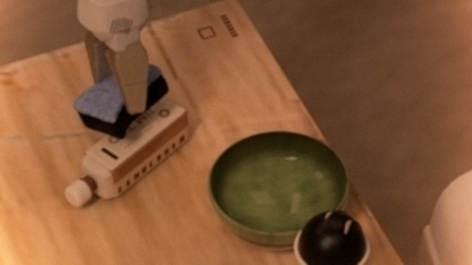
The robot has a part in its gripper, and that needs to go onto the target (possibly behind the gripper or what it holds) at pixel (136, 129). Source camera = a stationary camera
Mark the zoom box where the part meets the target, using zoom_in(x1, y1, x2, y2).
zoom_in(0, 0, 210, 210)
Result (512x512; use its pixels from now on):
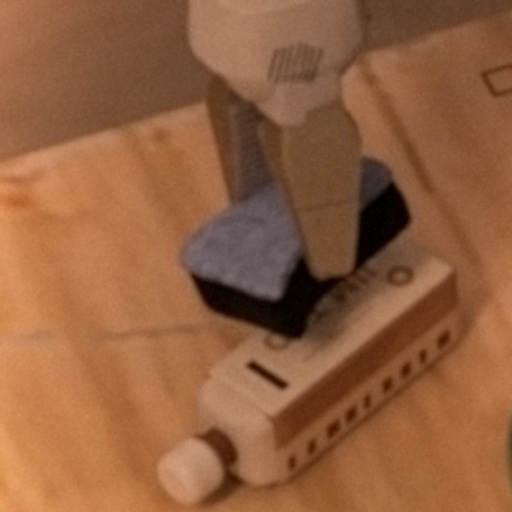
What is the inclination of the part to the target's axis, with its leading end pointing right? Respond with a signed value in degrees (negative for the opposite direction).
16.3
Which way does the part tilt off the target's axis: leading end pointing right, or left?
Right
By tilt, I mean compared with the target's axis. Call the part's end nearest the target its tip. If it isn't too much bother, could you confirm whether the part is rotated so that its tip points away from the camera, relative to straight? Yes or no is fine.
No
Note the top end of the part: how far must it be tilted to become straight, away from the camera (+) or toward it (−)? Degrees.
-2.6°
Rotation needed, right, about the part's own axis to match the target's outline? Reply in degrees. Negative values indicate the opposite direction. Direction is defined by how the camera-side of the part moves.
-0.7
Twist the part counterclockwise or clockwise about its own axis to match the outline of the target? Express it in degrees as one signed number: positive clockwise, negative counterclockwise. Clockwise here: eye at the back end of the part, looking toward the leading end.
0.7
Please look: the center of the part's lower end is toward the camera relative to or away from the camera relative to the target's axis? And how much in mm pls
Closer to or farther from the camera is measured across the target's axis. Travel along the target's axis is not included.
Away, 3.7 mm
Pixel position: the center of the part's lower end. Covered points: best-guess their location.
(309, 263)
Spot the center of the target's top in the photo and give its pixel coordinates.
(331, 317)
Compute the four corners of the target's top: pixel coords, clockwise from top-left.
(207, 369), (389, 226), (453, 266), (271, 411)
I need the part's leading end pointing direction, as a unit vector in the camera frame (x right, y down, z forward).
[0.31, 0.67, 0.68]
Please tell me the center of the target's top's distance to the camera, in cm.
246.0 cm
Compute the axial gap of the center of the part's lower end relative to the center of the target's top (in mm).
40.4 mm
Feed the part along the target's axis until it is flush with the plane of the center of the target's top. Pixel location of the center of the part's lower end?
(314, 314)
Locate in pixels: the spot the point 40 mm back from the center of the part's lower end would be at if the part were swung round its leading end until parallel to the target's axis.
(304, 213)
